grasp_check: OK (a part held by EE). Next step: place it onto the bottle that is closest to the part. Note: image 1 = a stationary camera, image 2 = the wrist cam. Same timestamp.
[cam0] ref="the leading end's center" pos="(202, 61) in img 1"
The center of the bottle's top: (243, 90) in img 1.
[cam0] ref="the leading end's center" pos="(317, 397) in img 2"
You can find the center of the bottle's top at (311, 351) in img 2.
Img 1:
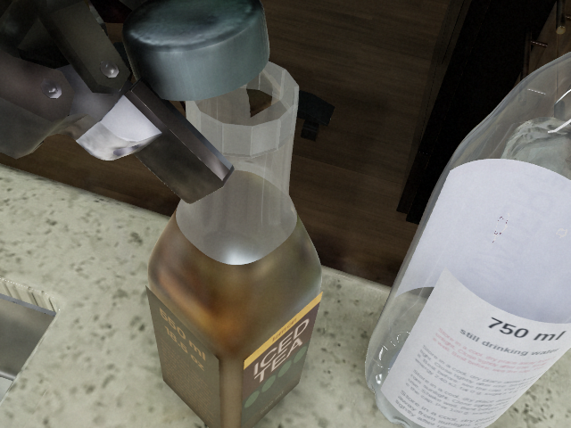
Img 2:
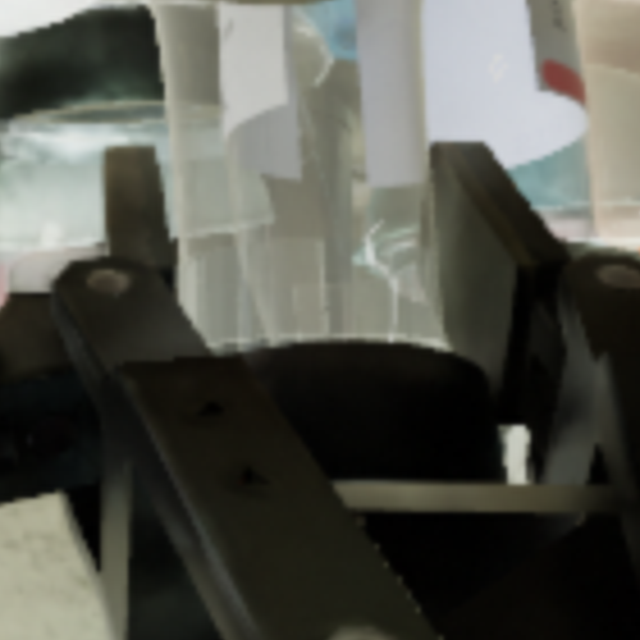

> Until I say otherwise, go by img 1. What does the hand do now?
Tilt the part's back end 12° right and 6° towards the camera, pivoting on its leading end. Move the part 1.23 cm right and 0.38 cm towards the camera. Then slide it straight on.
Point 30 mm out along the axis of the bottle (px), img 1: (246, 1)
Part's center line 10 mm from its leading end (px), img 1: (194, 31)
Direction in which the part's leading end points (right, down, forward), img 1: [0.12, 0.69, 0.71]
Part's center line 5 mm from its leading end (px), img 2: (321, 437)
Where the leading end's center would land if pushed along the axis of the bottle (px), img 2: (314, 339)
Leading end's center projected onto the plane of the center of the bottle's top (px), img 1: (202, 81)
